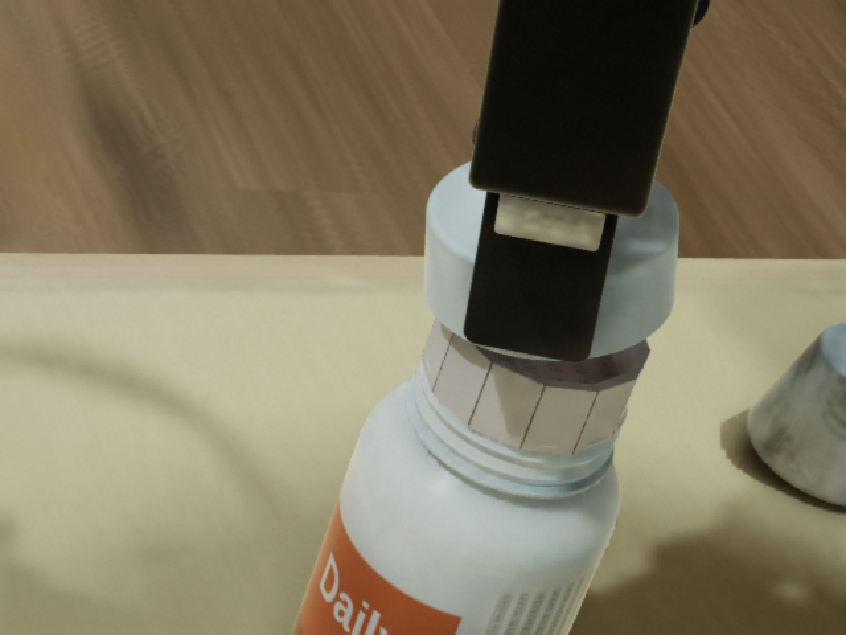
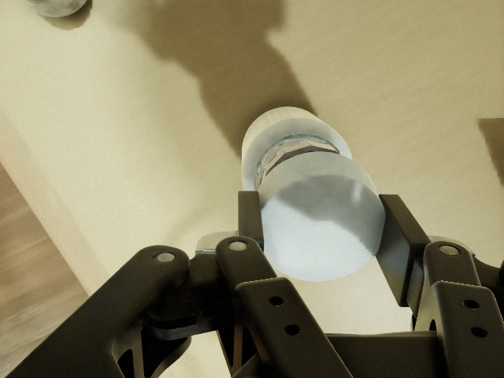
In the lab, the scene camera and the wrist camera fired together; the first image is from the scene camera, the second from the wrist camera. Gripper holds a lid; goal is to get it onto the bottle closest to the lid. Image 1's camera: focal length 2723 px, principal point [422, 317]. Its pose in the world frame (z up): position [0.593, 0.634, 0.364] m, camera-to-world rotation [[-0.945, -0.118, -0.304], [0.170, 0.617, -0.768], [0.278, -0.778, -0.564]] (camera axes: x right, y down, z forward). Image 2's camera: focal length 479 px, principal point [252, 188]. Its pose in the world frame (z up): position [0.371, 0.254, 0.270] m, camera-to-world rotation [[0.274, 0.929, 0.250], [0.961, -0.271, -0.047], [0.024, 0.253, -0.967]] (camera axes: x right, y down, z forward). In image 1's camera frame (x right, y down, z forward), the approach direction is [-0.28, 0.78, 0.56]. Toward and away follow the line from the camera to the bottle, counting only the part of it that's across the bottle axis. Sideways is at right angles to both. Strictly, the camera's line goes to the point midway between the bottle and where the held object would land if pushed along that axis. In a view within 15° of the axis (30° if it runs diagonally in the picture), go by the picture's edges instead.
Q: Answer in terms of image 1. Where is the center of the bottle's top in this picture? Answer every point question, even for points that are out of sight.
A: [548, 322]
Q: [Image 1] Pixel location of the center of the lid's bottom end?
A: [549, 290]
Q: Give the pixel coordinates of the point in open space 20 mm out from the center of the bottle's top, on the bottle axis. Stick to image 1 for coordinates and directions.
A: [583, 232]
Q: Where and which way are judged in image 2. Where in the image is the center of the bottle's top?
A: [311, 195]
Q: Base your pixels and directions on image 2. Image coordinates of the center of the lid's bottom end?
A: [315, 205]
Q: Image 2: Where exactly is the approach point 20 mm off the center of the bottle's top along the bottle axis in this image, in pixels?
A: [319, 211]
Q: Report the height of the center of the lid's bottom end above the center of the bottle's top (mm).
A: 6.8 mm
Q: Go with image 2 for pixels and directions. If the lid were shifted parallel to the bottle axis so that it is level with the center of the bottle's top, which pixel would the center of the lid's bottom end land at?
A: [312, 200]
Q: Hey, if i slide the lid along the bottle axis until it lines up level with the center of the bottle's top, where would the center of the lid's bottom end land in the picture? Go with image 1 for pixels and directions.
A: [537, 320]
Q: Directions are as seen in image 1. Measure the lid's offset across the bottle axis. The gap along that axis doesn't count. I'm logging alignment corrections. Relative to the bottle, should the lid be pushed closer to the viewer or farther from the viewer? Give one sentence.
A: It should be pushed farther from the viewer.
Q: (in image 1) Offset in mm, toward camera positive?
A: 0.8 mm
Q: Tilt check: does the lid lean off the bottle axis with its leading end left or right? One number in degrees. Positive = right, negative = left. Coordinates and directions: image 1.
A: 15
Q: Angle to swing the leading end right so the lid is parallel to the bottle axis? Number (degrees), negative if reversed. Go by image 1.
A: -15
